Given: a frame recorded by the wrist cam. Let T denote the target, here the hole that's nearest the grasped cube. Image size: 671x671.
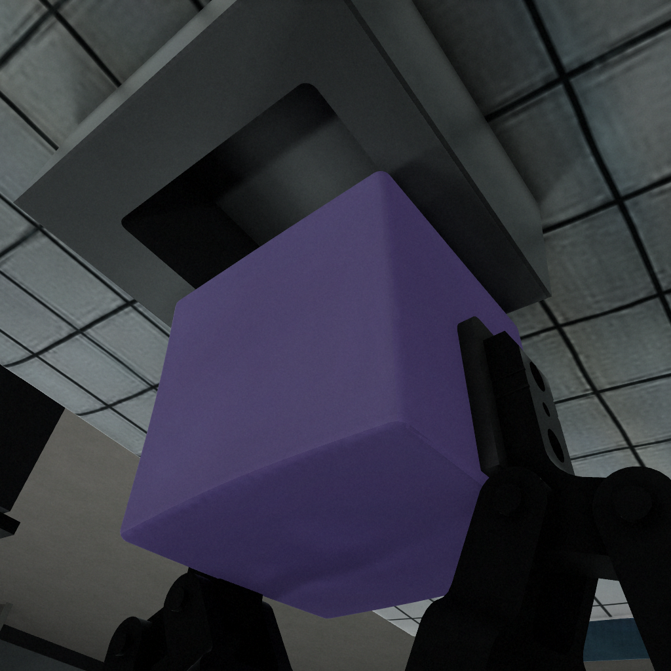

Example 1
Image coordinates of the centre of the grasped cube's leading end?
[349, 314]

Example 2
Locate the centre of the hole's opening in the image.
[291, 252]

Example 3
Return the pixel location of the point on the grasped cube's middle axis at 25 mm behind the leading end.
[351, 386]

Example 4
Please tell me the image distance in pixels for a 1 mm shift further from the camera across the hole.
2.7

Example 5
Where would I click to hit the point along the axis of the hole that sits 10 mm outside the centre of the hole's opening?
[284, 275]

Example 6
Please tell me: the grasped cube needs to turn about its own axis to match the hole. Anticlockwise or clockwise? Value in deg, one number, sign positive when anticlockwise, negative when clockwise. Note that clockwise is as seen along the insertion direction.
0

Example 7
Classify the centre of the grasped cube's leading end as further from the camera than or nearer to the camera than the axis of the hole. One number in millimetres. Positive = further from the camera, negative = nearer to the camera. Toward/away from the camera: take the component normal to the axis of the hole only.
9.1

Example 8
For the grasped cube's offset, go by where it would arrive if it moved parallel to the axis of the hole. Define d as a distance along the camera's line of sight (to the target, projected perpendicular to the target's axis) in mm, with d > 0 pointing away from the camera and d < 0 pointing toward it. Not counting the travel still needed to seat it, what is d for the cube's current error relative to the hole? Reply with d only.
9.1

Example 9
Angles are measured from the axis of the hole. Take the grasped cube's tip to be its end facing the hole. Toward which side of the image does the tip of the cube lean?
Left
